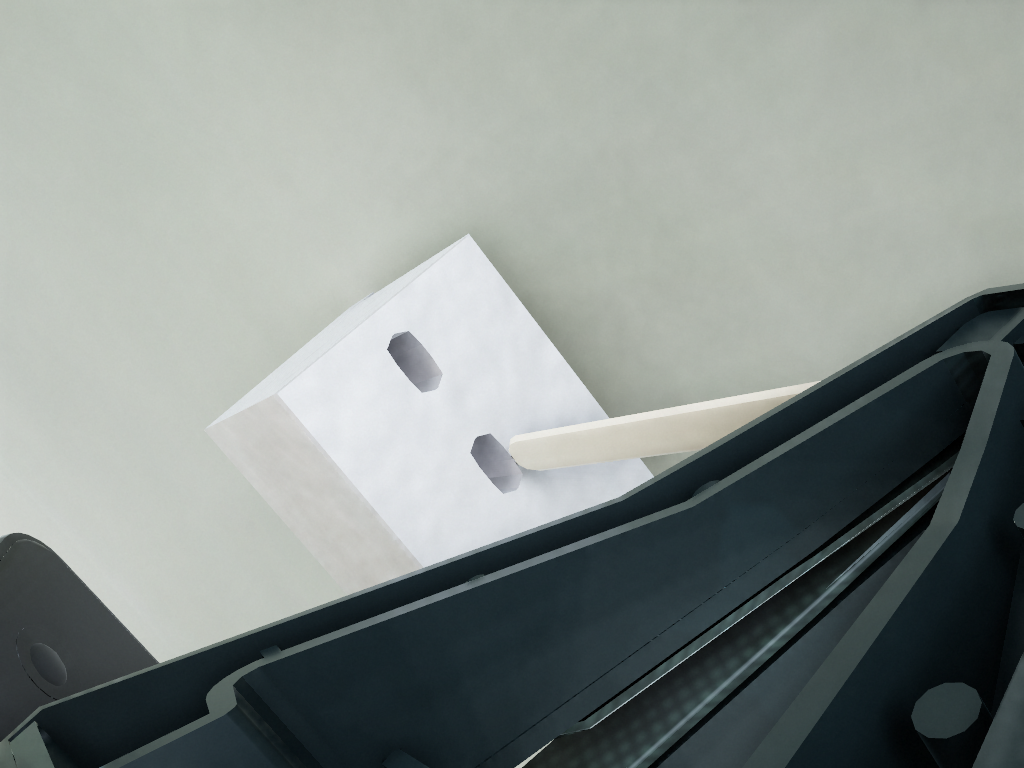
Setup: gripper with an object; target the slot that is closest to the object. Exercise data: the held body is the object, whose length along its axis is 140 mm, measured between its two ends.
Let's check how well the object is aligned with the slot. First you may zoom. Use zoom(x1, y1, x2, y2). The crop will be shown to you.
zoom(440, 340, 720, 620)
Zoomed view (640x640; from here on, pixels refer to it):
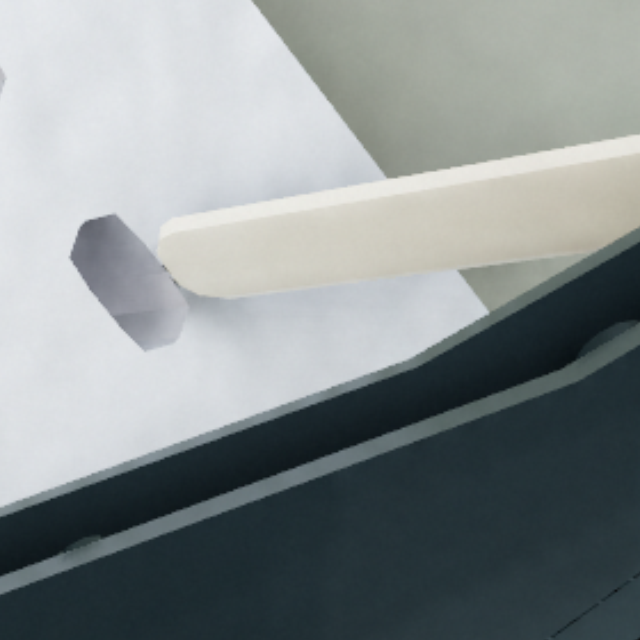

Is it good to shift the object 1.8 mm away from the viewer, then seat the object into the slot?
No. That move goes the wrong way. Tilt the object's rear end 11 deg toward the viewer, pivoting on its leading end. Shift the object 1.8 mm toward the viewer. Then slide it straight in.

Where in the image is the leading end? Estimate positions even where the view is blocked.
[169, 263]

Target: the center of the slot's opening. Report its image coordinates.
[130, 282]

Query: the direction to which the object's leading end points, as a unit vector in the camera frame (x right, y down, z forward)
[-0.61, 0.15, 0.77]

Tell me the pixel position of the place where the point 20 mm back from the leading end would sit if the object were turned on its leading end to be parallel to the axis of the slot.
[351, 236]

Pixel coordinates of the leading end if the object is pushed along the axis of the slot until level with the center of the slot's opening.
[156, 265]
